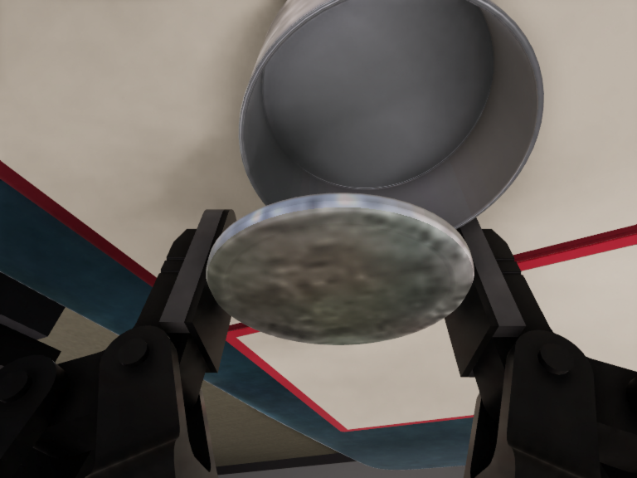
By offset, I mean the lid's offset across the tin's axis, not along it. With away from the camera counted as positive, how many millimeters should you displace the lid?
-25.5 mm
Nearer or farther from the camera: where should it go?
nearer
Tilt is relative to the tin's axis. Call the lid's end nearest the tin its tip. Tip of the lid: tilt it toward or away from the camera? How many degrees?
Away, 5°
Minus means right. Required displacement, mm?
-11.9 mm
